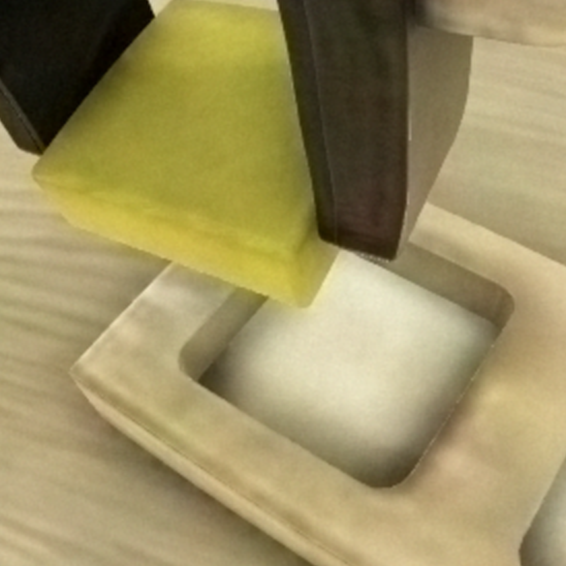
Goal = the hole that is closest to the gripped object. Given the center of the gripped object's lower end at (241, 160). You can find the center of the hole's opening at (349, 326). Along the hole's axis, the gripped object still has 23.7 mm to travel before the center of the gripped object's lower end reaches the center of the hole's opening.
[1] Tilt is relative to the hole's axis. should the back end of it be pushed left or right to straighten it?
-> right

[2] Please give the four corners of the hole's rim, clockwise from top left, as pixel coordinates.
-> (318, 200), (523, 295), (392, 503), (165, 363)

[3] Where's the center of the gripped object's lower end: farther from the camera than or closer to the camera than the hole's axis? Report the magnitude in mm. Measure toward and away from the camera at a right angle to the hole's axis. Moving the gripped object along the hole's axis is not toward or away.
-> 8.3 mm farther

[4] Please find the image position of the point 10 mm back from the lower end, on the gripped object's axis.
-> (219, 100)

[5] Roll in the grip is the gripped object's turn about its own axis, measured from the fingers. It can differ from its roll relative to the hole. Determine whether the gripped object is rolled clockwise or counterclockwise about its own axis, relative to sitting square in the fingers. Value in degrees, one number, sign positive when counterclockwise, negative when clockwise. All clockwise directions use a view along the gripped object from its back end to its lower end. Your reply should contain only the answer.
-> -1

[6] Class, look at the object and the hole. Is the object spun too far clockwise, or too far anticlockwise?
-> anticlockwise

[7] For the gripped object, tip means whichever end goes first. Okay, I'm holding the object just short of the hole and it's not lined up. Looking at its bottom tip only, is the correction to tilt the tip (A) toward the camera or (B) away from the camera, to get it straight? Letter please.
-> A

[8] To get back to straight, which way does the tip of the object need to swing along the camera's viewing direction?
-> Toward the camera

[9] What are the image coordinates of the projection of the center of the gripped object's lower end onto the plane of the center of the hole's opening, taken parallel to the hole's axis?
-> (268, 289)
